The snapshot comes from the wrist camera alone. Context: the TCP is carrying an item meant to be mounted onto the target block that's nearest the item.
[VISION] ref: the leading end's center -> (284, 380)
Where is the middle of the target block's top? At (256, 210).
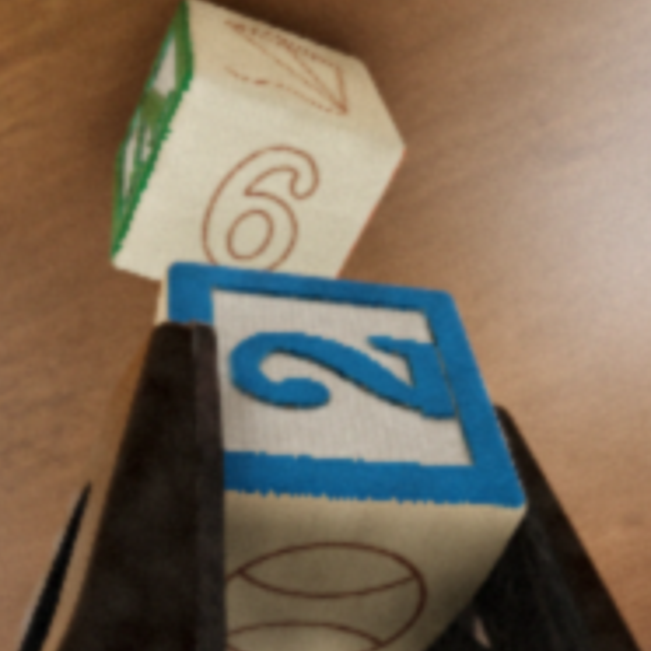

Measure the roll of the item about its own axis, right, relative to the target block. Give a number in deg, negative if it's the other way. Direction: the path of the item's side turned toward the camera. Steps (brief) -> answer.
Across its leading end, its midline runs from (146, 366) to (415, 391)
Matched to the target block, that would run from (153, 343) to (404, 412)
So it's rolled about 13° left
=> -13
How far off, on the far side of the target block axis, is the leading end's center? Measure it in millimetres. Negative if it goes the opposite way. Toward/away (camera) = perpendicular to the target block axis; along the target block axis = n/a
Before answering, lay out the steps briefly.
Leading end at (284, 380), target block at (256, 210)
Gap along the axis ≈ 27.1 mm
Pushed straight on, it lands at (259, 246)
Its miss has a component of 35.6 px to the far side
Scale that way ≈ 6.53 px/mm
Offset = 35.6 / 6.53 = 5.5 mm
=> 5.5
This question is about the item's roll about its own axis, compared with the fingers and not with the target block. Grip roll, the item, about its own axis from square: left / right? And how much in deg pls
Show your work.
Across its leading end, its midline runs from (146, 366) to (415, 391)
Square in the fingers, that would run from (152, 345) to (405, 410)
So it's rolled about 12° left
=> 12 deg left
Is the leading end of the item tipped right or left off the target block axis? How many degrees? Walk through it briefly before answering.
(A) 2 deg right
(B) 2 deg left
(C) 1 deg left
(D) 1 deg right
Leading end at (284, 380)
30 mm back along its center line: (316, 608)
If it were straight, that would be at (327, 600)
The difference has a component of 12.6 px left
At about 11.48 px/mm, that's 12.6 / 11.48 = 1.1 mm
Its rear end leans asin(1.1 / 30) = 2° that way, so its leading end points right
=> A
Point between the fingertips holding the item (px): (316, 393)
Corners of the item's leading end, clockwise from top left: (165, 252), (455, 285), (380, 481), (131, 462)
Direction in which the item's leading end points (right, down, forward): [-0.10, -0.56, 0.82]
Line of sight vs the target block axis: 31 deg
